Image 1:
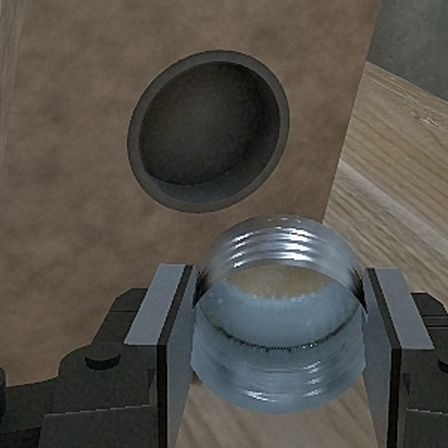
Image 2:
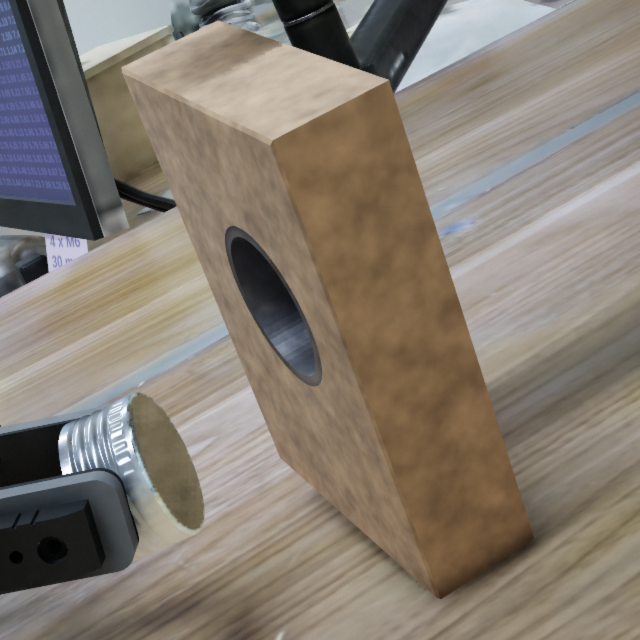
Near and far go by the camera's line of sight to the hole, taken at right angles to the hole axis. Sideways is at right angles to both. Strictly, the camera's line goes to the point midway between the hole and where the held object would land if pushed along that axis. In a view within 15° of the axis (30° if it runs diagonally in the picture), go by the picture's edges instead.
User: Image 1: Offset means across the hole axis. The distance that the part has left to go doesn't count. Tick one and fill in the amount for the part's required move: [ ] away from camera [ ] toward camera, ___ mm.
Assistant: Toward camera, 15.7 mm
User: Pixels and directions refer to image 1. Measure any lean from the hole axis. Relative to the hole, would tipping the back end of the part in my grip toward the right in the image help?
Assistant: Yes
